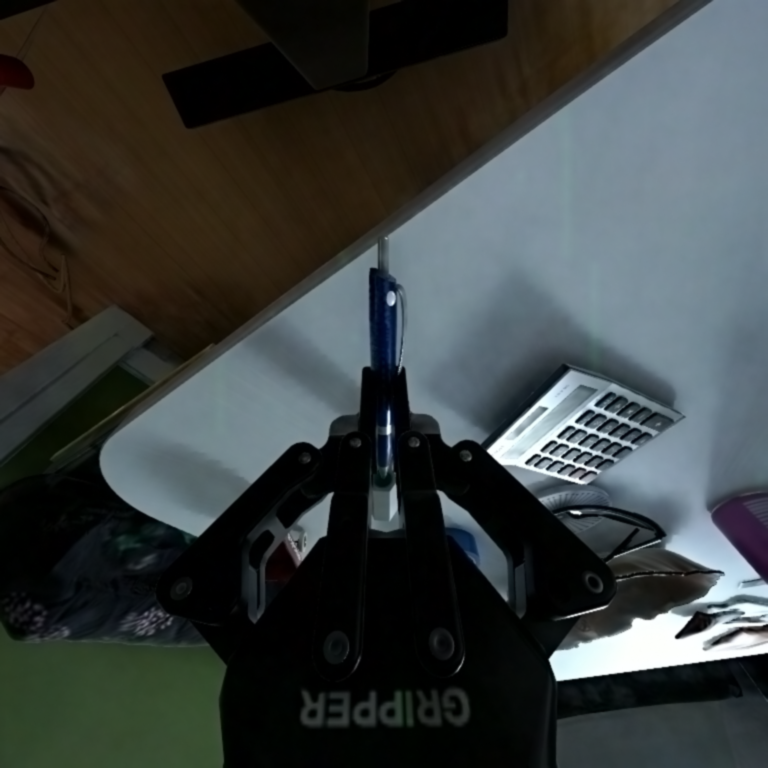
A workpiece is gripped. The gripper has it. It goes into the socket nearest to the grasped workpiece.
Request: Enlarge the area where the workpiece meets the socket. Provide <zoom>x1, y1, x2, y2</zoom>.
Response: <zoom>340, 410, 440, 510</zoom>
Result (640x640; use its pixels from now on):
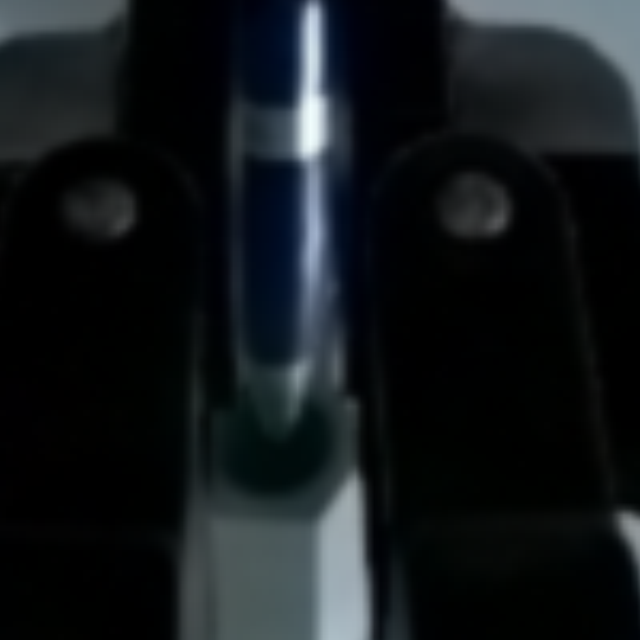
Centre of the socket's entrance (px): (271, 439)
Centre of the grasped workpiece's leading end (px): (278, 429)
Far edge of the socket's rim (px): (270, 389)
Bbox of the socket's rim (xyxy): [212, 389, 330, 492]
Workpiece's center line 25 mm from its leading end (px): (277, 266)
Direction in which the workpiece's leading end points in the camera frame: [0.00, 0.78, 0.62]
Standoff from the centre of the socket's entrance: 2.6 mm
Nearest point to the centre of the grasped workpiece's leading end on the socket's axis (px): (271, 424)
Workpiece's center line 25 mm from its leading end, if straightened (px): (275, 266)
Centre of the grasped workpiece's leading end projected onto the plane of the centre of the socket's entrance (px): (278, 444)
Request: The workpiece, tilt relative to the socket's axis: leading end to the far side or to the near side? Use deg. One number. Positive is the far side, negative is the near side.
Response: 0
